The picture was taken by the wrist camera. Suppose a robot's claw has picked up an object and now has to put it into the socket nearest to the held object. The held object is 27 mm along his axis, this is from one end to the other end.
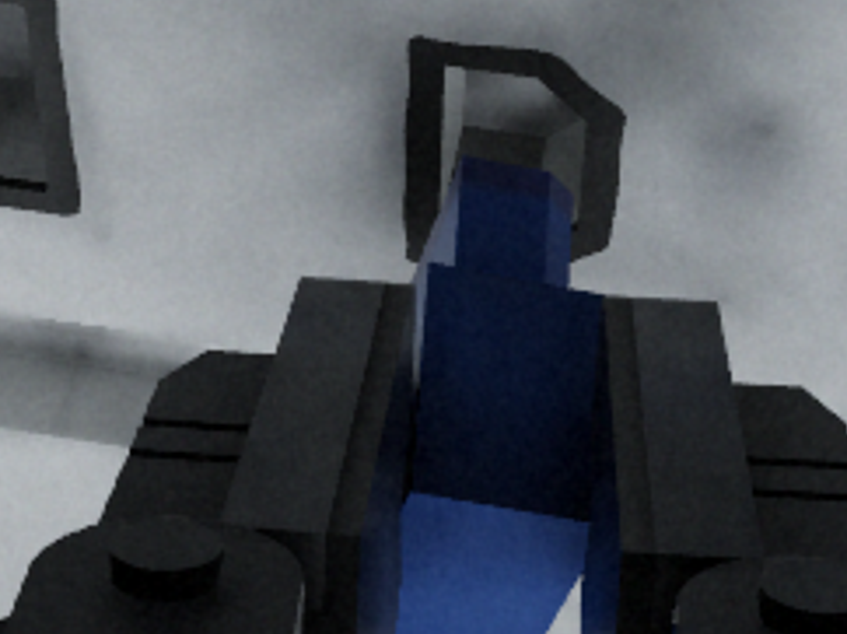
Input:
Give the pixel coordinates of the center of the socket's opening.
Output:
(510, 167)

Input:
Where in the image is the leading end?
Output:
(491, 236)

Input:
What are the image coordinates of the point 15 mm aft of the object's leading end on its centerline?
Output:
(478, 427)

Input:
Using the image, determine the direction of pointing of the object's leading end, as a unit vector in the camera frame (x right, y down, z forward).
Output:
[0.06, -0.79, 0.62]

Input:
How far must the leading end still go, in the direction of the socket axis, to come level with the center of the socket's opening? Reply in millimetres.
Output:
7 mm

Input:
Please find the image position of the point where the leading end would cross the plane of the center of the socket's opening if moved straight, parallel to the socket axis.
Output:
(505, 164)

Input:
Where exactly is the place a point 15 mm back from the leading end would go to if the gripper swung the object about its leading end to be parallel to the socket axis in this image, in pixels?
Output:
(455, 413)

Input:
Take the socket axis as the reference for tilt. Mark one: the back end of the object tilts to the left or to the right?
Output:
right

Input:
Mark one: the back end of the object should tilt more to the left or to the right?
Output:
left

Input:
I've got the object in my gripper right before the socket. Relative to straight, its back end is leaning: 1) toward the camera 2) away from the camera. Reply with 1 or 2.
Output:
2

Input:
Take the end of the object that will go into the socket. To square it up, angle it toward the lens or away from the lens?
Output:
Away from the lens

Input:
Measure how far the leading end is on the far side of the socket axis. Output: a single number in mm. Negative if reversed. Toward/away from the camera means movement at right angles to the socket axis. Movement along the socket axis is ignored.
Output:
0
